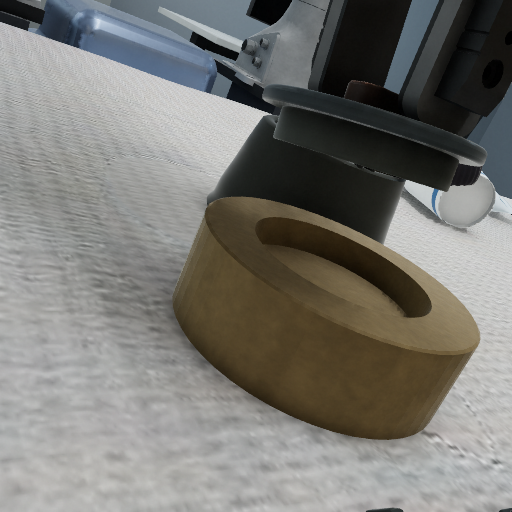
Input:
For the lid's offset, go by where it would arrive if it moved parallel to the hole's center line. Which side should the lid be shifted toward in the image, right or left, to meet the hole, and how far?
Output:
Right, 9 mm
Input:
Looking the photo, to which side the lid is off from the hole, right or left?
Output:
Left
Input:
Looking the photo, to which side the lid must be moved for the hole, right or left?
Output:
Right
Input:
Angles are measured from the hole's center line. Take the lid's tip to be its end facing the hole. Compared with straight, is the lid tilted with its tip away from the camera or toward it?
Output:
It's tilted with its tip toward the camera.
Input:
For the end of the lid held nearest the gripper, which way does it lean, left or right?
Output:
left
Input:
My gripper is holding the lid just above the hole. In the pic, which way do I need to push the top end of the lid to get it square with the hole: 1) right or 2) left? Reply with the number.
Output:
1
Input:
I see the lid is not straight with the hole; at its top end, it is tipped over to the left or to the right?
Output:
It is tipped to the left.
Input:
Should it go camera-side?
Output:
No.
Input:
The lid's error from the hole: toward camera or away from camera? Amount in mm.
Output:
Toward camera, 33 mm.
